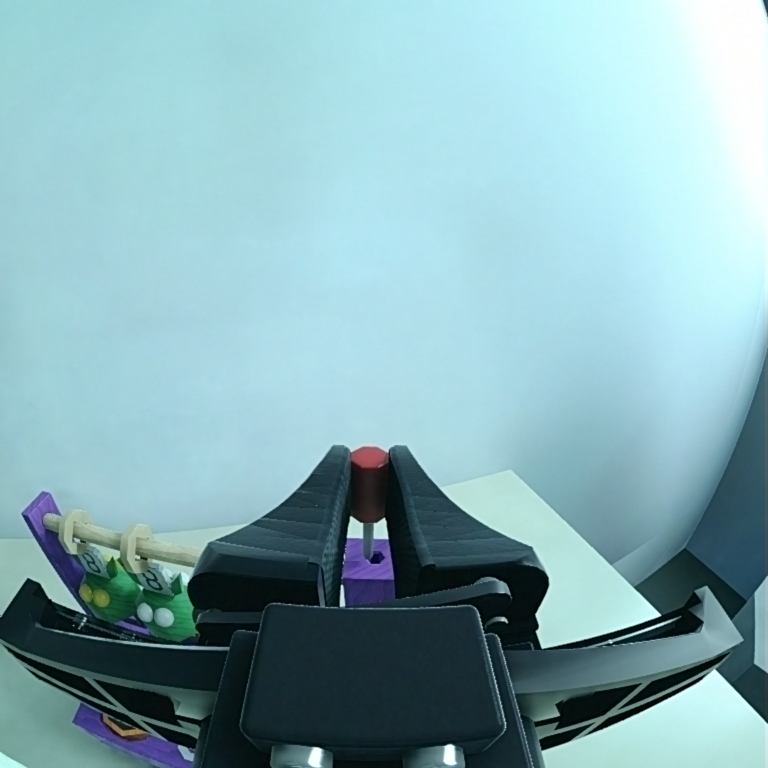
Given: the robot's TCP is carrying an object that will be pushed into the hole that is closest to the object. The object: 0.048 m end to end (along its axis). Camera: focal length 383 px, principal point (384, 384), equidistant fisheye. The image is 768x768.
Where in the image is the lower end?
(367, 558)

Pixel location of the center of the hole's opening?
(374, 557)

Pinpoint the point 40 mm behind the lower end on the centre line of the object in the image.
(369, 476)

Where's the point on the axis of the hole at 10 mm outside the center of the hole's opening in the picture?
(374, 540)

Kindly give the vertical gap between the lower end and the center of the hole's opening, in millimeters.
2.7 mm

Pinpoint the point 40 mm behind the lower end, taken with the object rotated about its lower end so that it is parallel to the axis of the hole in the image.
(367, 477)

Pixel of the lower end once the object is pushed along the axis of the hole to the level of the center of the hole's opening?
(367, 562)

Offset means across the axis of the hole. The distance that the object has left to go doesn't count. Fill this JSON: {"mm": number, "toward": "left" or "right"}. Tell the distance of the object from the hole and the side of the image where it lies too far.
{"mm": 2.7, "toward": "left"}

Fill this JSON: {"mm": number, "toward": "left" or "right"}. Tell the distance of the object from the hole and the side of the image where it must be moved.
{"mm": 2.7, "toward": "right"}

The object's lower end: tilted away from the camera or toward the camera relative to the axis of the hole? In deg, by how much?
toward, 0.9 degrees

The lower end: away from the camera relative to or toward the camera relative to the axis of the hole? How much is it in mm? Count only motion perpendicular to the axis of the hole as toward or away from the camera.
toward, 2.8 mm

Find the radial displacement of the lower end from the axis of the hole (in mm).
3.9 mm

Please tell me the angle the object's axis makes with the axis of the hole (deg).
1.4 degrees
